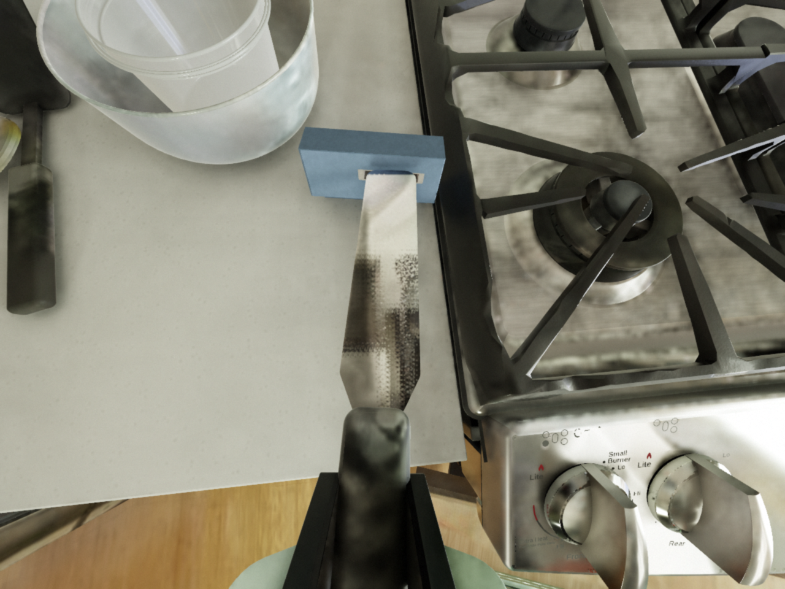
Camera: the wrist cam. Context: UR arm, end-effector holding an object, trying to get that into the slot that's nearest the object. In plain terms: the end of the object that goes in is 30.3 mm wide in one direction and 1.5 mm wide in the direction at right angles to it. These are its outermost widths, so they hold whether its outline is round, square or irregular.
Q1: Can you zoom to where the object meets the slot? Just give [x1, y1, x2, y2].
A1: [300, 100, 520, 320]
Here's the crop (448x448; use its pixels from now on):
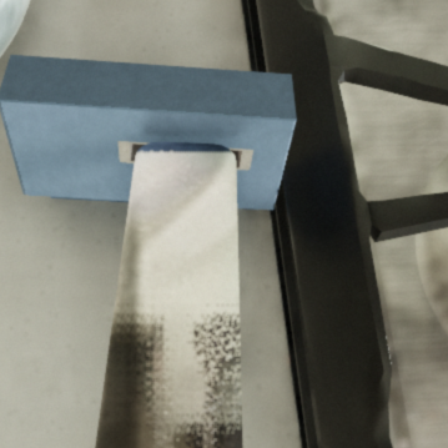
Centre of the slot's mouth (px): (185, 156)
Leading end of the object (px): (186, 144)
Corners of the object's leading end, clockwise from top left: (146, 141), (226, 144), (226, 147), (146, 144)
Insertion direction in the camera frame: [0.03, -0.88, 0.47]
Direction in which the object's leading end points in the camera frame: [0.04, -0.89, 0.45]
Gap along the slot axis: 4.1 mm
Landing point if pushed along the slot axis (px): (186, 135)
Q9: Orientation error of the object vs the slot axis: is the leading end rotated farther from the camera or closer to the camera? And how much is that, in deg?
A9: 1 degree closer
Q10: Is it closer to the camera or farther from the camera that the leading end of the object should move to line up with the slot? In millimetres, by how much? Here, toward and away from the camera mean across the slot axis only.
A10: 7.5 mm farther
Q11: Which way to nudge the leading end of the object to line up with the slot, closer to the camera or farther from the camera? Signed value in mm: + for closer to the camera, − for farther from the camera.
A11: -7.5
